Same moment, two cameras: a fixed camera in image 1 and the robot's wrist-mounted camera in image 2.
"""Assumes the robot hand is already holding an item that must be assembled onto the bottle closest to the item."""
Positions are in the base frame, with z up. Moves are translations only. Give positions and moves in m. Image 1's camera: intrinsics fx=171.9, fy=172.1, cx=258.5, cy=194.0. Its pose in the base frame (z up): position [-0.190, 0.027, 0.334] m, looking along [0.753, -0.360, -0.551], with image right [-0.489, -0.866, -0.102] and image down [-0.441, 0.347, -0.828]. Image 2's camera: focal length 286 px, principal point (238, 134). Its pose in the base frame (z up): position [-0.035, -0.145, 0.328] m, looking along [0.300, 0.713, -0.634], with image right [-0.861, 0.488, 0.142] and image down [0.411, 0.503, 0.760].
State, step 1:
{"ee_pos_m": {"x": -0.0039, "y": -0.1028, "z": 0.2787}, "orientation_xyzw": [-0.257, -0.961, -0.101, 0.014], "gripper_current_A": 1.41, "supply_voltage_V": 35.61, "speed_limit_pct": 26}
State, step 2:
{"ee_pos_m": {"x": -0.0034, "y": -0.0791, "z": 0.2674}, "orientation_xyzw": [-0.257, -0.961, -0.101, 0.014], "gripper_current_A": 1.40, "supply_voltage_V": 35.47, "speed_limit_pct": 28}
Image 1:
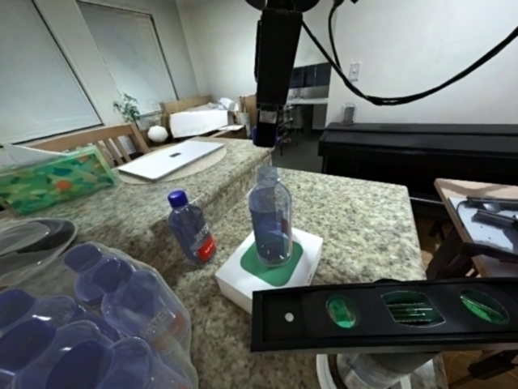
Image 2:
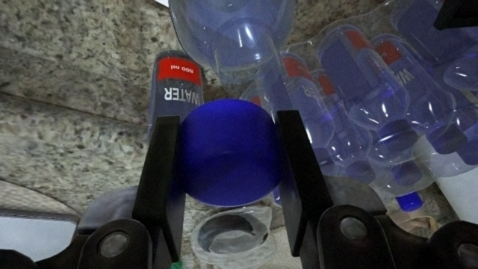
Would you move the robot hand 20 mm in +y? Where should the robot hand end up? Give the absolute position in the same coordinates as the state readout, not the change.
{"x": -0.0034, "y": -0.0591, "z": 0.2674}
